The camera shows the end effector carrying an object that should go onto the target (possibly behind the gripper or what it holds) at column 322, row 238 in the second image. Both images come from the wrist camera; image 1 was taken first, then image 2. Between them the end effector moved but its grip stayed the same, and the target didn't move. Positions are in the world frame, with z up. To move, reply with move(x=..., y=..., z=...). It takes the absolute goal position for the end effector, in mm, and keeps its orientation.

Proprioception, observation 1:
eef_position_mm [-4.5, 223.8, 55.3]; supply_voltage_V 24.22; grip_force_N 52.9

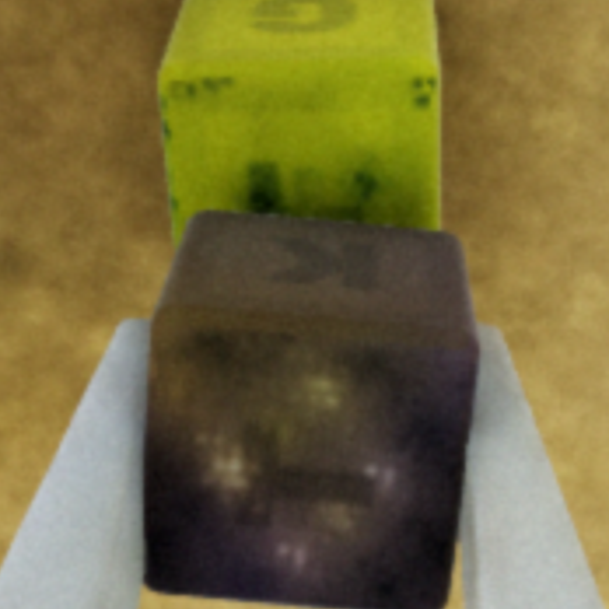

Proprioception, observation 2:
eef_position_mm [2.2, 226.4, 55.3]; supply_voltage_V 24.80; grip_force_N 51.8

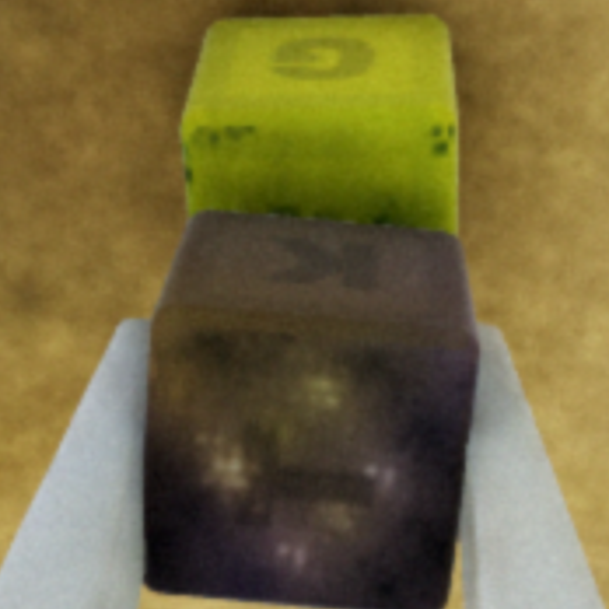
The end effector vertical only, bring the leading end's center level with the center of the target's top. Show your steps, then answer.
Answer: Now at [2.2, 226.4, 55.3]
Move by [0.0, 0.0, -5.4]
x: 2.2 + 0.0 = 2.2
y: 226.4 + 0.0 = 226.4
z: 55.3 - 5.4 = 49.9
Answer: move(x=2.2, y=226.4, z=49.9)
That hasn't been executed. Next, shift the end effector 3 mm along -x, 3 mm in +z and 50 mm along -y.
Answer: move(x=-0.8, y=176.4, z=58.3)
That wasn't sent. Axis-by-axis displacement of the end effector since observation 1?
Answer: [6.7, 2.6, 0.0]
